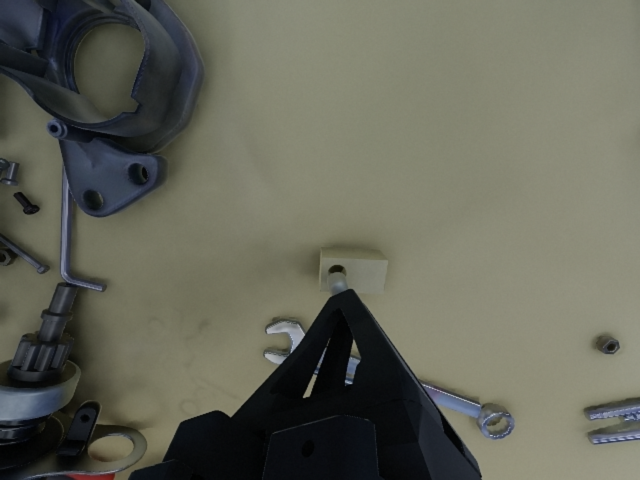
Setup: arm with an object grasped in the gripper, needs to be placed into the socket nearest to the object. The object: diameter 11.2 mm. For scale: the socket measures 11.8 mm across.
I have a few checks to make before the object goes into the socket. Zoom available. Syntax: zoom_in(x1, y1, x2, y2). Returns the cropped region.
zoom_in(290, 240, 390, 340)
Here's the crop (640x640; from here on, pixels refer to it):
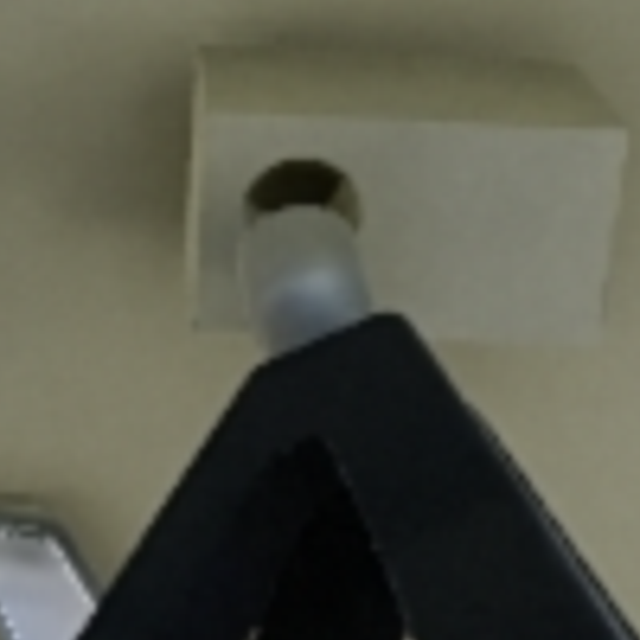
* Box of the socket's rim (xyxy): [241, 158, 362, 271]
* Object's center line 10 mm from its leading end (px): (314, 327)
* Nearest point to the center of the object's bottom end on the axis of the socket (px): (310, 250)
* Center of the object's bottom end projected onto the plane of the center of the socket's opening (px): (289, 215)
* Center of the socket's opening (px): (301, 215)
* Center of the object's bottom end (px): (297, 250)
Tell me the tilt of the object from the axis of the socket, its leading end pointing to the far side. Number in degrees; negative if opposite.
-20
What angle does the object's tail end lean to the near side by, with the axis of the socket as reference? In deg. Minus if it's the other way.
-20
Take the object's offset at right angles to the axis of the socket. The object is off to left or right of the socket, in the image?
Left
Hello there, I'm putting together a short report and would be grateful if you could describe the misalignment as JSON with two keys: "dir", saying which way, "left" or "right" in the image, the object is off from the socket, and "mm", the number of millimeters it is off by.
{"dir": "left", "mm": 1.1}
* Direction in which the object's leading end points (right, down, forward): [-0.10, -0.56, 0.82]
